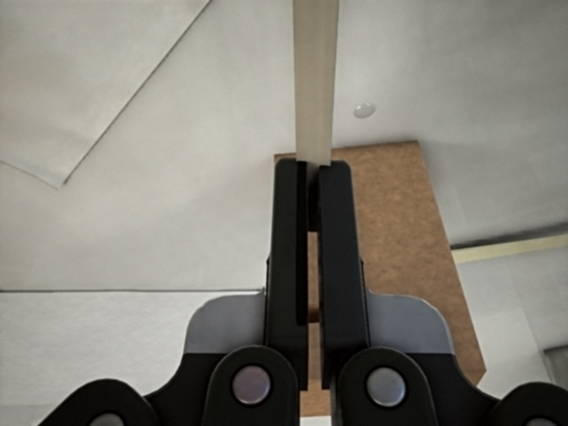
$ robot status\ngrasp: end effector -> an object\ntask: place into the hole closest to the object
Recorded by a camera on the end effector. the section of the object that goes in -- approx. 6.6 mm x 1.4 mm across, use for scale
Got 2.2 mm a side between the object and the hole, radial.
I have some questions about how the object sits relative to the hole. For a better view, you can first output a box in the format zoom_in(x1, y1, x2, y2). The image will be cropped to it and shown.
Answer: zoom_in(180, 70, 440, 330)
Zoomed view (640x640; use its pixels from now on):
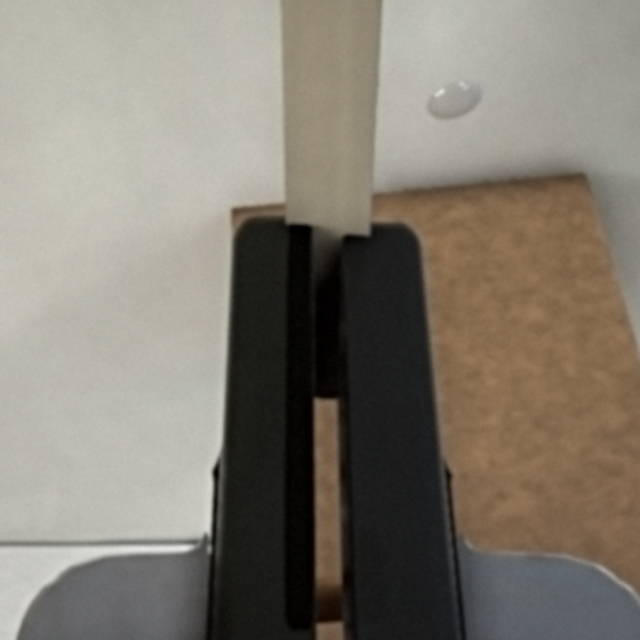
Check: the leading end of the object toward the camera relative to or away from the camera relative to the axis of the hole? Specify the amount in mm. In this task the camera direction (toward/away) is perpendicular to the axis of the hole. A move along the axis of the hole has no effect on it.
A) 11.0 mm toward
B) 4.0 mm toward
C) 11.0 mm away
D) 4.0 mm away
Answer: D
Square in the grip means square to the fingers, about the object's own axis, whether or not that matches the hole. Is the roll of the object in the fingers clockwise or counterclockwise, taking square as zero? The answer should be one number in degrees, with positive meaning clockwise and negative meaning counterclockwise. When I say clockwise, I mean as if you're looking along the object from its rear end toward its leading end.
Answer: 6
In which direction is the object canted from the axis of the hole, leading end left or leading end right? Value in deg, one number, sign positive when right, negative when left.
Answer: -5
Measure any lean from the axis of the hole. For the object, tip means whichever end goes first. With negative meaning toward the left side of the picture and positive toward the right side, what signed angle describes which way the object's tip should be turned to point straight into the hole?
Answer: +5°
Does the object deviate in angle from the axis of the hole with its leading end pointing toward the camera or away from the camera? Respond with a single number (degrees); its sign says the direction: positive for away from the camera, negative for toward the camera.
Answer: -3
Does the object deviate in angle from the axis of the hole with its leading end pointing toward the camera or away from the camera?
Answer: Toward
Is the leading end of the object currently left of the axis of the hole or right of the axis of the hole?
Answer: Right
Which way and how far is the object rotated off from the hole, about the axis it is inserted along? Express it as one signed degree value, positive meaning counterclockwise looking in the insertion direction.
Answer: -9°
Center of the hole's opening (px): [341, 598]
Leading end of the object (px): [325, 395]
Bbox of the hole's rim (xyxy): [291, 572, 392, 625]
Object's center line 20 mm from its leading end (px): [328, 234]
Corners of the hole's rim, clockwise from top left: [291, 579], [387, 572], [392, 618], [294, 625]
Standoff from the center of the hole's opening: 33.7 mm
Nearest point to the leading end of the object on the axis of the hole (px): [319, 431]
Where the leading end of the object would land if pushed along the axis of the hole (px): [345, 566]
